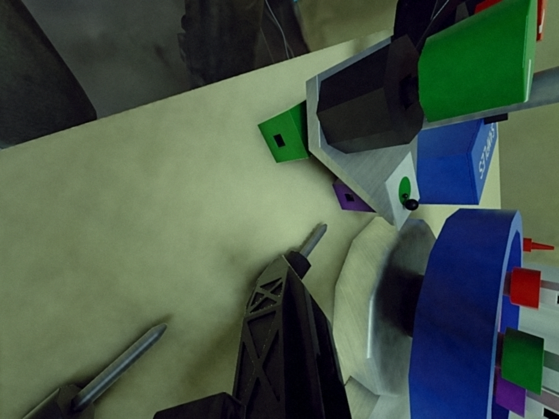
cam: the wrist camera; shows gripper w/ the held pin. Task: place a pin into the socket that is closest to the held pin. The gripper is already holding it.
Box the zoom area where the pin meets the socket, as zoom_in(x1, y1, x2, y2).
zoom_in(280, 160, 390, 270)
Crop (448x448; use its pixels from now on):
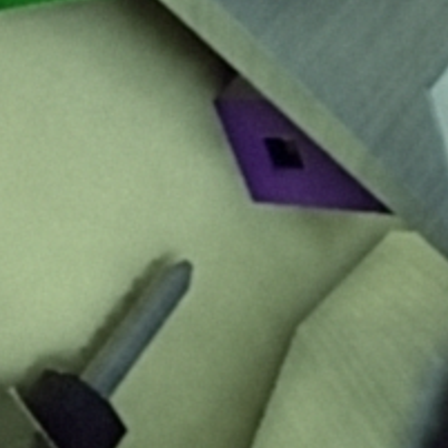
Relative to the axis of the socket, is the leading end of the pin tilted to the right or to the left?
left
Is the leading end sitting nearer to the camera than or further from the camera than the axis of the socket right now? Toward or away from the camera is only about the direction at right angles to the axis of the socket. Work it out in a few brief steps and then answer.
Leading end at (188, 262), socket at (282, 155)
Gap along the axis ≈ 25.4 mm
Pushed straight in, it lands at (272, 169)
Its miss has a component of 17.2 px further from the camera
Scale that way ≈ 4.09 px/mm
Offset = 17.2 / 4.09 = 4.2 mm
=> further
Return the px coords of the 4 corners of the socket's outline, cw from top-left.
(259, 139), (293, 139), (305, 170), (272, 169)
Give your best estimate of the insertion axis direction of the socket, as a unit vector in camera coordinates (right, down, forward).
[0.66, -0.59, 0.45]
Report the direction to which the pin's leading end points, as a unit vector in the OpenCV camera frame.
[0.61, -0.64, 0.47]
